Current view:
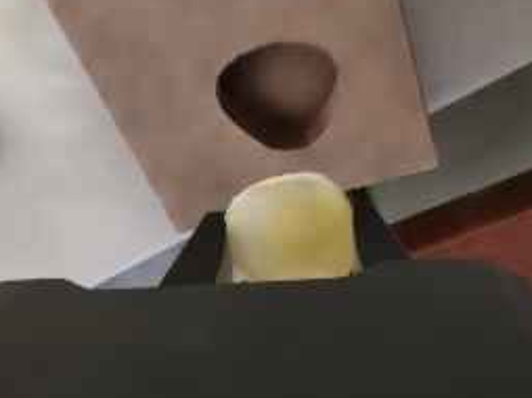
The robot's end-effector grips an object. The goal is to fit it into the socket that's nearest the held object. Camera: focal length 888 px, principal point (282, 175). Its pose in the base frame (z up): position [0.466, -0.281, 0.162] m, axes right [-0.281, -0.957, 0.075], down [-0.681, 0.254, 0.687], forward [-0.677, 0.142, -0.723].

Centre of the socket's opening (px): (283, 99)
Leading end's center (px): (296, 226)
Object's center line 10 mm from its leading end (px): (297, 257)
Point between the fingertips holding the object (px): (281, 227)
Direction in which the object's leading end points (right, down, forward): [-0.01, -0.52, 0.85]
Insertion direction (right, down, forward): [-0.07, -0.69, 0.72]
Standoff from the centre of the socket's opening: 33 mm
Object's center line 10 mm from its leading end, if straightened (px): (300, 266)
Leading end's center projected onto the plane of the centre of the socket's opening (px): (283, 117)
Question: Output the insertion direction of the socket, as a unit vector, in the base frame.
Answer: [0.00, 0.00, -1.00]
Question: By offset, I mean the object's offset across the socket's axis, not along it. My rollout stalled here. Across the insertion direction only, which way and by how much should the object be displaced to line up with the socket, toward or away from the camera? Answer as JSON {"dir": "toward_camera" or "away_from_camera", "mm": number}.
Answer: {"dir": "toward_camera", "mm": 5}
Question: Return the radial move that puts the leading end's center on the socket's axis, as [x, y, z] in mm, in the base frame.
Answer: [5.0, -1.4, 0.0]
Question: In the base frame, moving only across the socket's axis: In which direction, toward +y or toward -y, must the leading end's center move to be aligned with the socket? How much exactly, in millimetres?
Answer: -y, 1 mm
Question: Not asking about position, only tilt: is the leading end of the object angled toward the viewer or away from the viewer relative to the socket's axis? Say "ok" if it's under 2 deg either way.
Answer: Away
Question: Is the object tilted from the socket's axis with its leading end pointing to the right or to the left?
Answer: Right
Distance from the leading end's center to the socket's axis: 5 mm
